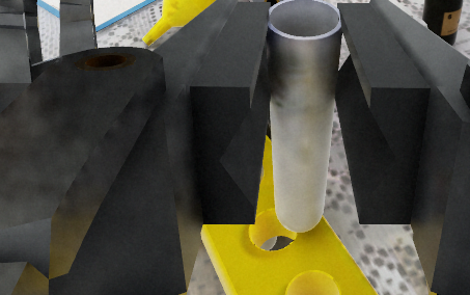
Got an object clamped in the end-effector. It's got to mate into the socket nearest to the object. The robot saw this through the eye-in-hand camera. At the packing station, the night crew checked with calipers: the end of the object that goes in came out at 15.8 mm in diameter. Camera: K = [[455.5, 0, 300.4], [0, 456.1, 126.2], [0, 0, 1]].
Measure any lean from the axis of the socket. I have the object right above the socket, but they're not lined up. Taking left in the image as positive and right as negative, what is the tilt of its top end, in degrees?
-5°
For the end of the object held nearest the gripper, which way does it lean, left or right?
right
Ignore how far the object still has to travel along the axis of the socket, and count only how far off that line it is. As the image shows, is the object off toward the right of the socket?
Yes
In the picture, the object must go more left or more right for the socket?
More left
